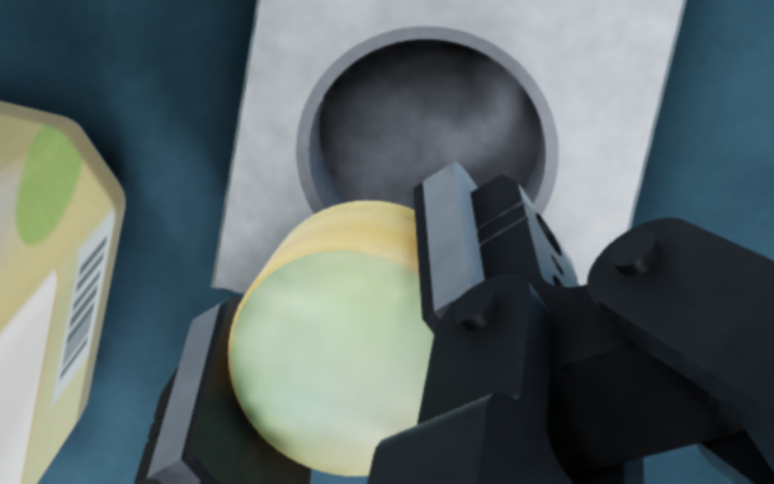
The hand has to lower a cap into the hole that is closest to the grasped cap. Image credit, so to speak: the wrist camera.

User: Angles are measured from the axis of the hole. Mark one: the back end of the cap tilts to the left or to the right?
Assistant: left
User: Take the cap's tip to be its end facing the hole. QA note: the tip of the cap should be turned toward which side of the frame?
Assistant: Left
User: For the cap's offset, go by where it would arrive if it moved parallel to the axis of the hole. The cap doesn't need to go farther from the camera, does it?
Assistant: No, it doesn't.
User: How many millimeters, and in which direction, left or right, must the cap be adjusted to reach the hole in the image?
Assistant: 4.1 mm, right
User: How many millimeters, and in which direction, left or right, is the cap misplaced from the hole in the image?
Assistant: 4.1 mm, left
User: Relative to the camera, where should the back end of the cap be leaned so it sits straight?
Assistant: Away from the camera
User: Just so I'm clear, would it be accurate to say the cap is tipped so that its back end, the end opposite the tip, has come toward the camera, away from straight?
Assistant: Yes
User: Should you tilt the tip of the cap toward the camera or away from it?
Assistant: toward
